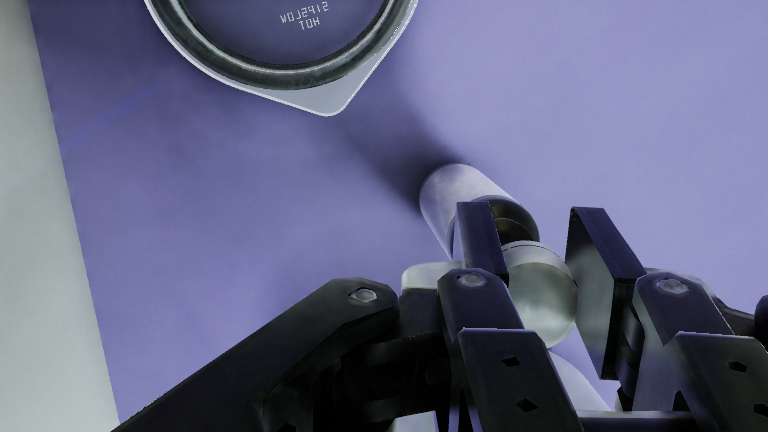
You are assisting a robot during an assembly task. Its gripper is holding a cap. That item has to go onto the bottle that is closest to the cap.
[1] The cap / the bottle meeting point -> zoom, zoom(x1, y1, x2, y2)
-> zoom(440, 190, 610, 360)
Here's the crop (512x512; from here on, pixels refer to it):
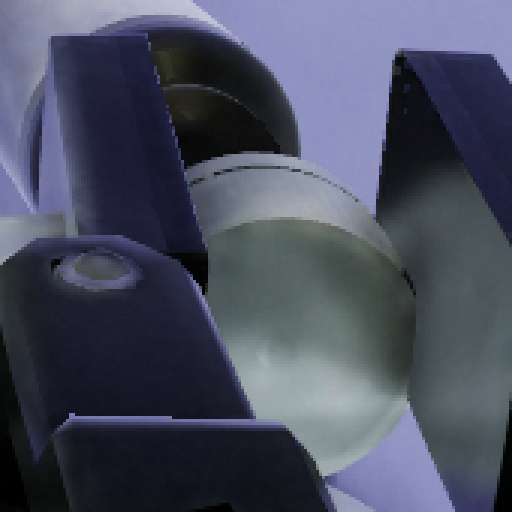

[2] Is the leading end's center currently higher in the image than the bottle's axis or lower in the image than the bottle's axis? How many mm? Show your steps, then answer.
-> Leading end at (248,284), bottle at (192,192)
Gap along the axis ≈ 14.7 mm
Pushed straight on, it lands at (200,227)
Its miss has a component of 35.8 px toward the bottom of the picture
Scale that way ≈ 11.63 px/mm
Offset = 35.8 / 11.63 = 3.1 mm
=> 3.1 mm lower

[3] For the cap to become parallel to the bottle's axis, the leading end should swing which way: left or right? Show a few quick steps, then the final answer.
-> Leading end at (248,284)
10 mm back along its center line: (270,336)
If it were straight, that would be at (285,328)
The difference has a component of 14.1 px left
At about 13.56 px/mm, that's 14.1 / 13.56 = 1.0 mm
Its back end leans asin(1.0 / 10) = 6° that way, so its leading end points right
=> left

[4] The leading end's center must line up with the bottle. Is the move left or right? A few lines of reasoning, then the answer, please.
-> Leading end at (248,284), bottle at (192,192)
Gap along the axis ≈ 14.7 mm
Pushed straight on, it lands at (200,227)
Its miss has a component of 9.3 px right
Scale that way ≈ 11.89 px/mm
Offset = 9.3 / 11.89 = 0.8 mm
=> left

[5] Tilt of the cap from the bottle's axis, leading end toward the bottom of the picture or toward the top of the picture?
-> up

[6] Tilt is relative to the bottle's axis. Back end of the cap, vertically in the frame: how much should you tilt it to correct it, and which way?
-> 3°, up

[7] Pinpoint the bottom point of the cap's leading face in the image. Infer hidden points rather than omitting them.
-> (241,413)

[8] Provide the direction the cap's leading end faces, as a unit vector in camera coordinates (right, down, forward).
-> [0.01, -0.29, 0.96]

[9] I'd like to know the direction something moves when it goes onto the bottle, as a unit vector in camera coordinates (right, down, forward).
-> [-0.09, -0.23, 0.97]
